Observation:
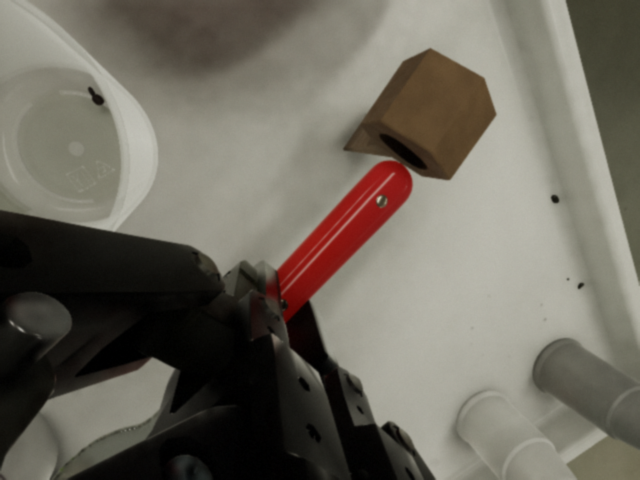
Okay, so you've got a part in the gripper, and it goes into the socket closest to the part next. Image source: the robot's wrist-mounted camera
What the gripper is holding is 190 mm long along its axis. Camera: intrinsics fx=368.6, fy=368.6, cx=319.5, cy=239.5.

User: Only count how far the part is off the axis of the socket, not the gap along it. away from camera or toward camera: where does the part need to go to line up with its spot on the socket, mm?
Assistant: toward camera, 4.9 mm
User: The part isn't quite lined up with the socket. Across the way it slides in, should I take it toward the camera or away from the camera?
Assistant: toward
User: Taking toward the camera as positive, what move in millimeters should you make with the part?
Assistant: 4.9 mm
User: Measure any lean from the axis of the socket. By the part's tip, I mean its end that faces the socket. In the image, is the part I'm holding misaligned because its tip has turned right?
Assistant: Yes
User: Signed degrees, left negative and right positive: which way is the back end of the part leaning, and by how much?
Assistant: -9°
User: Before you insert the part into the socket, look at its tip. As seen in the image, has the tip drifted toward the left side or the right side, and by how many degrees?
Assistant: The right side, 9 degrees
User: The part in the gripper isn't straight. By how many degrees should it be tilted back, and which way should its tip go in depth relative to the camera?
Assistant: 11°, tip toward the camera
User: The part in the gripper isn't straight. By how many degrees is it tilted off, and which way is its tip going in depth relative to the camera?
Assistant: 11°, tip away from the camera
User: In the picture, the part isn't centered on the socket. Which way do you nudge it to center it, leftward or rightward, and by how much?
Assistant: Leftward, 3.8 mm
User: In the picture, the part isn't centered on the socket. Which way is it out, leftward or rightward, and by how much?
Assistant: Rightward, 3.8 mm
